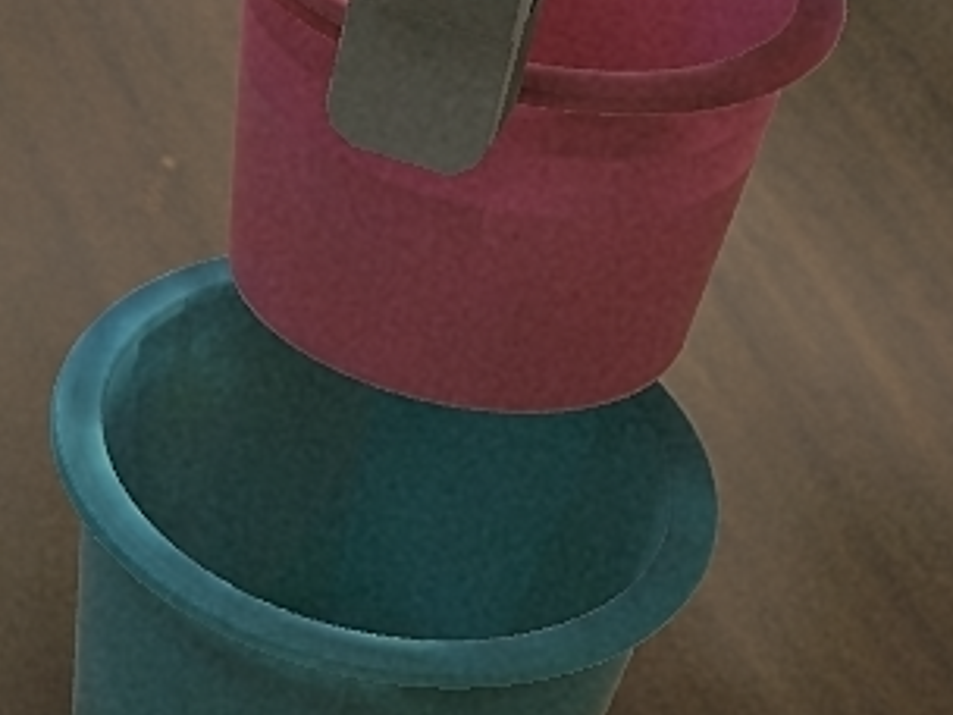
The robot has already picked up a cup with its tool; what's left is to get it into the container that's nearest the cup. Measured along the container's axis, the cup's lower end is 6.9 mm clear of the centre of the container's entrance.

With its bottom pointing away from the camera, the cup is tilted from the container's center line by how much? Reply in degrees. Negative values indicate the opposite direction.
-8

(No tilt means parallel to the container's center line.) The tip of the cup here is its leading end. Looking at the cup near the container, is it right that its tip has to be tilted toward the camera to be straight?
No

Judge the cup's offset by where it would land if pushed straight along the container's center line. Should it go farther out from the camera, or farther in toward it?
Farther in toward the camera, 20.8 mm.

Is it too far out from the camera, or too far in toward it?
Too far out from the camera, 20.8 mm.

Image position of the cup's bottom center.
(455, 297)

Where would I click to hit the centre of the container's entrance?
(389, 448)

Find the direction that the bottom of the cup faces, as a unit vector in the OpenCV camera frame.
[-0.20, 0.87, 0.46]

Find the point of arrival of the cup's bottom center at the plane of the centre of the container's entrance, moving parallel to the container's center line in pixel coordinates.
(444, 345)
